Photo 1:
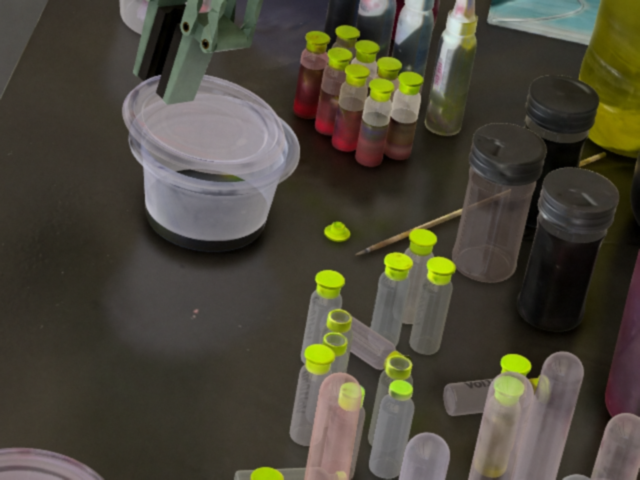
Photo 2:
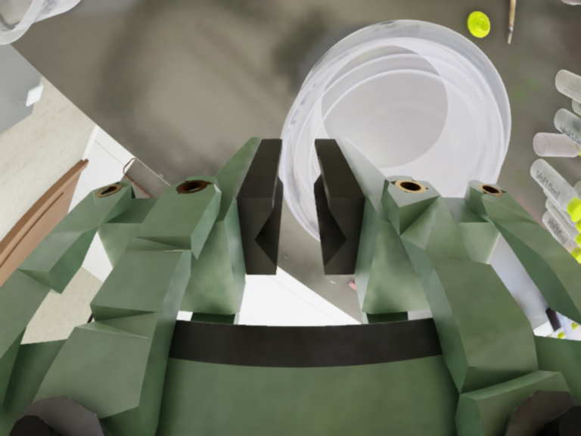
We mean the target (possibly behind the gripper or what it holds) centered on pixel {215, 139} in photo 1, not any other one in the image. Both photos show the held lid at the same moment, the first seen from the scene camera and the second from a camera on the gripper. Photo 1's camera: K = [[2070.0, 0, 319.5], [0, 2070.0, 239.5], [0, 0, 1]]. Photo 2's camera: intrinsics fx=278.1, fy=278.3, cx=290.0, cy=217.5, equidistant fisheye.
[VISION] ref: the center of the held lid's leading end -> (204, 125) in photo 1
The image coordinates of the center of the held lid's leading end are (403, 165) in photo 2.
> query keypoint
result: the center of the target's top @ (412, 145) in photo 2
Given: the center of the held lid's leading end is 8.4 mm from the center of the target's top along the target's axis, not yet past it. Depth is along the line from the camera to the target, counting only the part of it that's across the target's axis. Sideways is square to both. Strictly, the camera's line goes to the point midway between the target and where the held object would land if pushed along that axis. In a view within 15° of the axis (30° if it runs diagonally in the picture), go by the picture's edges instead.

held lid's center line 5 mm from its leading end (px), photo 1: (205, 119)
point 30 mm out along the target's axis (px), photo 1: (220, 98)
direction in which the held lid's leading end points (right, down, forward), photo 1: [-0.24, 0.78, 0.58]
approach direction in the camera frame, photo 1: [-0.14, 0.80, 0.58]
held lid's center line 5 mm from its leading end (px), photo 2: (407, 170)
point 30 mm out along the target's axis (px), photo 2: (437, 183)
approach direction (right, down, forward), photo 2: [0.08, -0.64, 0.77]
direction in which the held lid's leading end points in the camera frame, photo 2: [0.00, -0.58, 0.82]
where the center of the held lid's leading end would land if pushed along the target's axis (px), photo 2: (398, 155)
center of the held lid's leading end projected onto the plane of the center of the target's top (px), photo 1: (202, 137)
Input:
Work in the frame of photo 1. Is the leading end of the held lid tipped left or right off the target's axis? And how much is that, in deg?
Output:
6° left
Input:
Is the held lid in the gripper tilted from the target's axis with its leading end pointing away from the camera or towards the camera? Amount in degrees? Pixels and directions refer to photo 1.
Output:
0°
